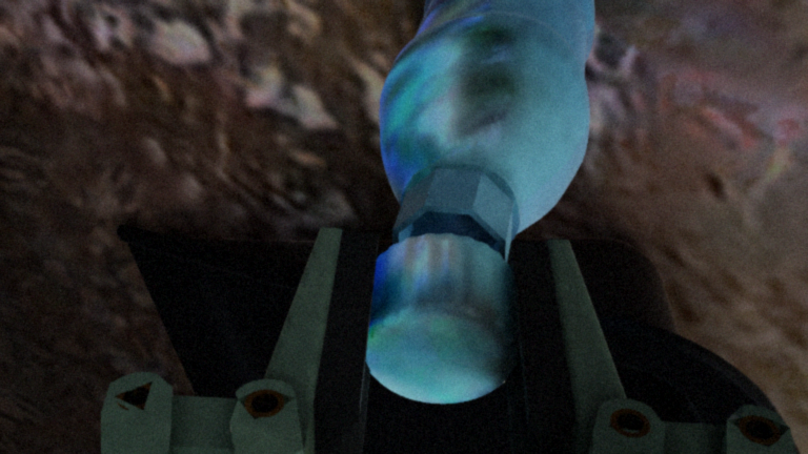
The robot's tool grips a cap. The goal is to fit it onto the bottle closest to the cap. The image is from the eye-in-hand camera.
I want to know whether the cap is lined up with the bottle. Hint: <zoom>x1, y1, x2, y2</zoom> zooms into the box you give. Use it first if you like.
<zoom>340, 120, 610, 390</zoom>
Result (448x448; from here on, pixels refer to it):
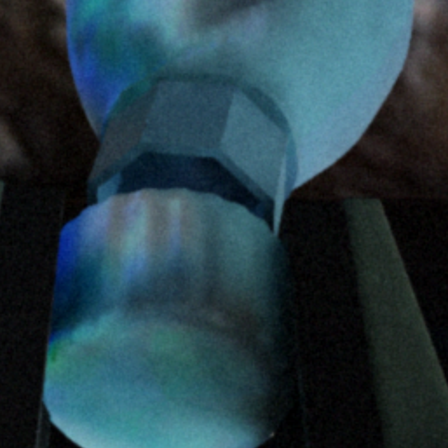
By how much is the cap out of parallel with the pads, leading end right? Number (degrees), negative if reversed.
0
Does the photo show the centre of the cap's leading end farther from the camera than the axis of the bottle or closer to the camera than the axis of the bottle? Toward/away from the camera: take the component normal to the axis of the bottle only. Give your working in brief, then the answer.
Leading end at (167, 276), bottle at (179, 224)
Gap along the axis ≈ 9.0 mm
Pushed straight on, it lands at (178, 235)
Its miss has a component of 10.7 px farther from the camera
Scale that way ≈ 6.08 px/mm
Offset = 10.7 / 6.08 = 1.8 mm
Answer: farther
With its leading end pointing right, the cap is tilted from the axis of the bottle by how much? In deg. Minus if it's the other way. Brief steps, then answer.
Leading end at (167, 276)
10 mm back along its center line: (166, 335)
If it were straight, that would be at (154, 325)
The difference has a component of 14.5 px right
At about 8.19 px/mm, that's 14.5 / 8.19 = 1.8 mm
Its rear end leans asin(1.8 / 10) = 10° that way, so its leading end points left
Answer: -10
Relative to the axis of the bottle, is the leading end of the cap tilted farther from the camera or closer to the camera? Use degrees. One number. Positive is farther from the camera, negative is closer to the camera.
-7
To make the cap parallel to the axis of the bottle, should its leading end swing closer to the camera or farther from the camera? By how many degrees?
7 degrees farther
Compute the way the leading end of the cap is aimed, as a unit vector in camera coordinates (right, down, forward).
[0.04, -0.68, 0.73]
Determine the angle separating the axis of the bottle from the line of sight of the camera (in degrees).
36
